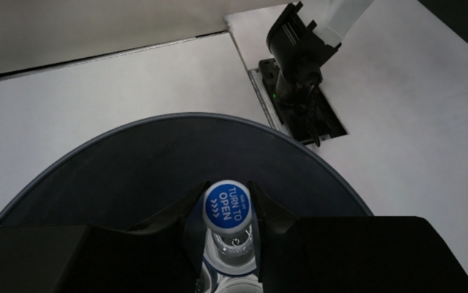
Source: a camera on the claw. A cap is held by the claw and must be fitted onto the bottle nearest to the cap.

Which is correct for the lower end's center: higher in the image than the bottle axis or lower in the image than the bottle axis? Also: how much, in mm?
9.3 mm higher
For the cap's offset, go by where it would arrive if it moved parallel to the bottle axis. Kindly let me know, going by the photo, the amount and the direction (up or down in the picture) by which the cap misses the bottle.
Up, 9.3 mm
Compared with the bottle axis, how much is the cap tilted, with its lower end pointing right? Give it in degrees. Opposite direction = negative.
1
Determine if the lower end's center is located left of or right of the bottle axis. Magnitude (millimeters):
3.1 mm left
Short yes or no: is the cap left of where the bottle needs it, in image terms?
Yes
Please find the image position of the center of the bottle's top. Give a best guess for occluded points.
(233,227)
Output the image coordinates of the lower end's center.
(229,210)
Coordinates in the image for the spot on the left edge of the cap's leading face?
(204,210)
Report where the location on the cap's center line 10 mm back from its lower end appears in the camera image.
(228,207)
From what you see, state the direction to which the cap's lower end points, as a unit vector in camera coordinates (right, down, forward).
[0.04, 0.46, 0.89]
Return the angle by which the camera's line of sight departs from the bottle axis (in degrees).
6
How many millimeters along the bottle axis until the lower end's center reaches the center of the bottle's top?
Unclear from nearly end-on: roughly 0 to 15 mm. A side view would help.
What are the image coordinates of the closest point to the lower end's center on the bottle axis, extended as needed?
(233,226)
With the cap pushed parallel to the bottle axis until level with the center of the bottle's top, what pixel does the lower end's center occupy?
(229,211)
